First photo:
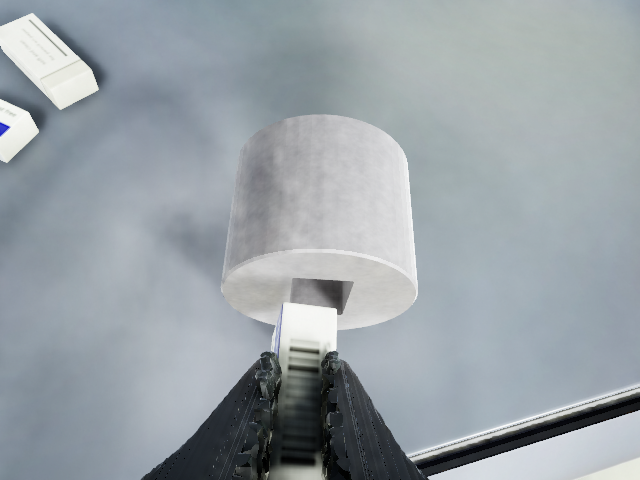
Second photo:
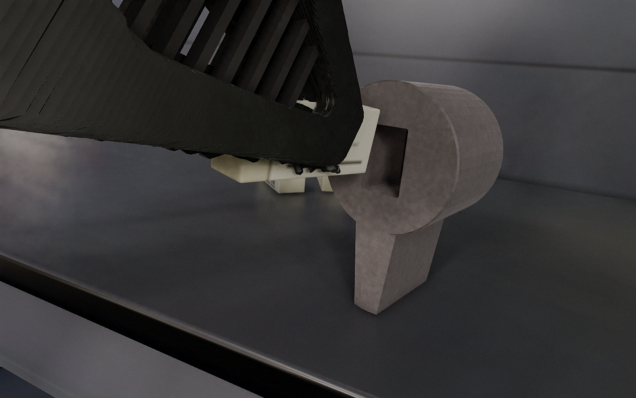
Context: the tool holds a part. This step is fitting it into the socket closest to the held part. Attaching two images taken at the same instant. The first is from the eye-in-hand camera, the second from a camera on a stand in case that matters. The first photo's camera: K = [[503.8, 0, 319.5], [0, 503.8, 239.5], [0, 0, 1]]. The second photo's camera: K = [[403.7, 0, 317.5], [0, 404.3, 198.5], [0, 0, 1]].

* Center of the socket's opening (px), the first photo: (319, 297)
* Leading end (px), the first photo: (303, 322)
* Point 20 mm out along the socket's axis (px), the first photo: (316, 387)
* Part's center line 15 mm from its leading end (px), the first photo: (298, 395)
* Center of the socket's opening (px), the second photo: (383, 160)
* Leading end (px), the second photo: (357, 137)
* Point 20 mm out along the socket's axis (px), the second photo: (339, 167)
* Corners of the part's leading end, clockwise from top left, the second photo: (349, 101), (381, 109), (366, 173), (336, 161)
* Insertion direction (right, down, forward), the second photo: [0.66, -0.17, 0.73]
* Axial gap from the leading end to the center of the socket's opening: 0.0084 m
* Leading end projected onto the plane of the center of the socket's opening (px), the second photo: (374, 135)
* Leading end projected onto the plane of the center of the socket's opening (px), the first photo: (304, 285)

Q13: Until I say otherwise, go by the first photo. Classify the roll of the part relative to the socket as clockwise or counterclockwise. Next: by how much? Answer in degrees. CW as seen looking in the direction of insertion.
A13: 6 deg clockwise

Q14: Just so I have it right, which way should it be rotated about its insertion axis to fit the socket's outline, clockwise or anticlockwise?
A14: Anticlockwise

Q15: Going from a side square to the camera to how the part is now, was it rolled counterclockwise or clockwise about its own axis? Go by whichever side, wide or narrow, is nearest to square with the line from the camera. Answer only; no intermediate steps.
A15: Clockwise

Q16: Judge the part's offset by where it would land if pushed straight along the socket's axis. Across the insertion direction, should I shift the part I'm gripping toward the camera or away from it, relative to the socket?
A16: I should shift it away from the camera.

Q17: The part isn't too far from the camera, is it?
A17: No, it isn't.

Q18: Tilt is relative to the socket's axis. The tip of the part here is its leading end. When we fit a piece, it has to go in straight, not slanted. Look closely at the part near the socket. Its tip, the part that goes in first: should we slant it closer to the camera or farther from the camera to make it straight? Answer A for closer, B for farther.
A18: A

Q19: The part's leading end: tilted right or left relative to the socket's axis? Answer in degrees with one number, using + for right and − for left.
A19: 1

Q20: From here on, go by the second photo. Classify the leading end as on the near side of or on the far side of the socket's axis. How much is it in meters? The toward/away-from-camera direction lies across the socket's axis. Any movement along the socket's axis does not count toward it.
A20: 0.0018 m to the far side

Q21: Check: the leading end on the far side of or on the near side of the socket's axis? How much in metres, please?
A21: 0.0018 m to the far side
